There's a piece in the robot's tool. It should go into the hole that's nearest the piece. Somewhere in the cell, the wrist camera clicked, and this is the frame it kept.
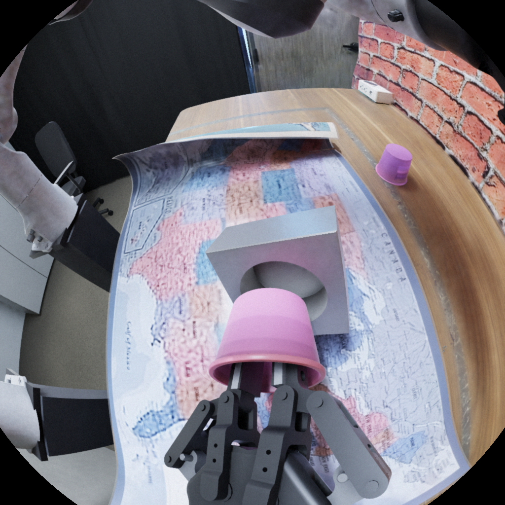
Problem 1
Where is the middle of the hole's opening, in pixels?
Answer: [282, 297]
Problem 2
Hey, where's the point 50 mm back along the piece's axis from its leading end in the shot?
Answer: [266, 375]
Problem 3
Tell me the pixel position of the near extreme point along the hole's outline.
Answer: [293, 263]
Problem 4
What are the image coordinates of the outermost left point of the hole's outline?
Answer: [239, 284]
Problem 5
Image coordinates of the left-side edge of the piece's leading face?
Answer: [232, 307]
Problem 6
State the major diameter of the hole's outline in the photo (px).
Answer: 89 px
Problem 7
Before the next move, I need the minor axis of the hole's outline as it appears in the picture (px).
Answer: 61 px
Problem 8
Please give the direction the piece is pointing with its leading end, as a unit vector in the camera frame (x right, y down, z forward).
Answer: [0.08, -0.63, 0.78]
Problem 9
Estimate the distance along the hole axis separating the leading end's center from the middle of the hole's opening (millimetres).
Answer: 7.2 mm
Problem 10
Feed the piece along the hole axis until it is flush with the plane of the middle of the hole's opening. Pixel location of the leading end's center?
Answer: [271, 305]
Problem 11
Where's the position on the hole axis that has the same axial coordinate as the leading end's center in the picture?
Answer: [280, 304]
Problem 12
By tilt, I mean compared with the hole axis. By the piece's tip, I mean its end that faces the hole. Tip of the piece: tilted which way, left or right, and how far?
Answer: 14° to the left
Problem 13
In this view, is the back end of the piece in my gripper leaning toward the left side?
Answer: No
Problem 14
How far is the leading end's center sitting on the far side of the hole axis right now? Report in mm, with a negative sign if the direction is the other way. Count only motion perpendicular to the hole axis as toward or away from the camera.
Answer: 11.5
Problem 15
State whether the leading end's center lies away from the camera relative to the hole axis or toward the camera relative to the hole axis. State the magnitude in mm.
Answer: Away, 11.5 mm
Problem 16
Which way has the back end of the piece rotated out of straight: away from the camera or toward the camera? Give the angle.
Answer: Away from the camera, 2°
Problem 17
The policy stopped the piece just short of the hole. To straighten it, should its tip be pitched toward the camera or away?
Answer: Its tip should be pitched away from the camera.
